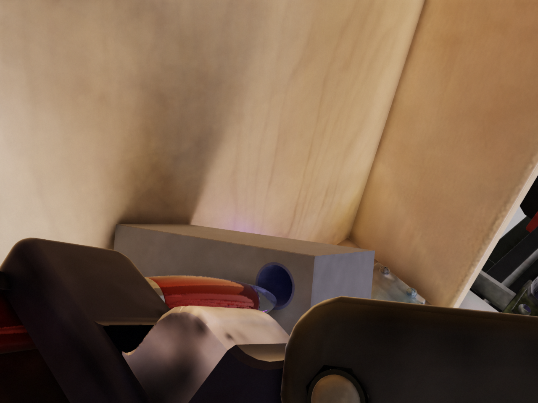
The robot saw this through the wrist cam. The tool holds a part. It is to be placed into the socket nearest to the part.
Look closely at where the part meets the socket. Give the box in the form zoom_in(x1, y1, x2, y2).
zoom_in(150, 190, 310, 350)
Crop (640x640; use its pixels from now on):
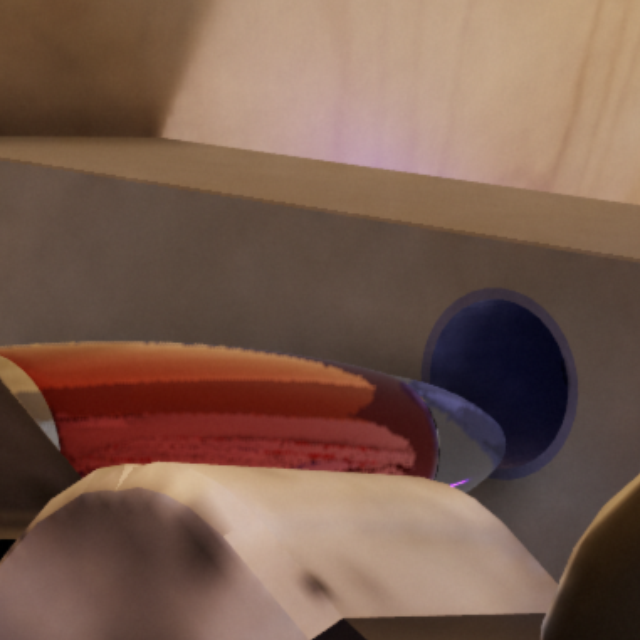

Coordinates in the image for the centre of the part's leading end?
(484, 443)

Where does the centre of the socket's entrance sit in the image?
(497, 383)

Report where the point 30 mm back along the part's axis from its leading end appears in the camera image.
(239, 459)

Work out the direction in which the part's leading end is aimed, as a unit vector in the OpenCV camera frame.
[0.49, 0.14, 0.86]

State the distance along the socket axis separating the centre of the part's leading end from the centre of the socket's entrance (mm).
2 mm

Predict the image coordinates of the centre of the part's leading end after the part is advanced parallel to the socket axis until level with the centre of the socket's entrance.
(500, 440)

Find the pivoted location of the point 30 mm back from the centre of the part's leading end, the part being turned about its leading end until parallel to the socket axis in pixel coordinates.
(194, 502)

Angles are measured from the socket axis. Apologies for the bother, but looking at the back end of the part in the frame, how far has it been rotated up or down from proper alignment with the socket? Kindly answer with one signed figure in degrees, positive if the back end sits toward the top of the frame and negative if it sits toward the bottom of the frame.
+4°

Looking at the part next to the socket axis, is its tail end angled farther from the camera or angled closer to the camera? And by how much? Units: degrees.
Closer, 7°

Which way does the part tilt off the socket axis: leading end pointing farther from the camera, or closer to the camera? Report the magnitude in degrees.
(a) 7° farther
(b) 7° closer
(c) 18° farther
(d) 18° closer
a

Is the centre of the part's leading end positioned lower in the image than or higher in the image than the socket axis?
Lower

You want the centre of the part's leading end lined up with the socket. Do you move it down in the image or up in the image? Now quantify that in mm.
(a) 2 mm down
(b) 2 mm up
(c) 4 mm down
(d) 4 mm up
d
